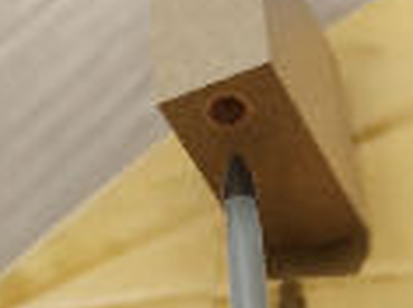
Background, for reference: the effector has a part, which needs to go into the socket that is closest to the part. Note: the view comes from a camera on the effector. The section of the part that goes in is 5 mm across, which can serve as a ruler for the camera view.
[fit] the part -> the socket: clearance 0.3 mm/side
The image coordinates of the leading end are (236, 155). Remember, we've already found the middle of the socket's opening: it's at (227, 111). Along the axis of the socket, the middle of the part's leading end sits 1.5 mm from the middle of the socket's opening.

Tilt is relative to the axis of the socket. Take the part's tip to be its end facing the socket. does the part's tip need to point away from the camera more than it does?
yes
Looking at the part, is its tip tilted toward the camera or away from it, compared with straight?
toward
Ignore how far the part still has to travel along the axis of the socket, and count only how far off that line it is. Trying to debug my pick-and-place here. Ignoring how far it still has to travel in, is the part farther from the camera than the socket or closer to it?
Farther
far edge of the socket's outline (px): (229, 126)
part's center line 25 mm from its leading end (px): (248, 289)
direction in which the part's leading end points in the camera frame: [-0.03, -0.72, 0.69]
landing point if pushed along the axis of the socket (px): (235, 148)
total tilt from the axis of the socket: 3 degrees
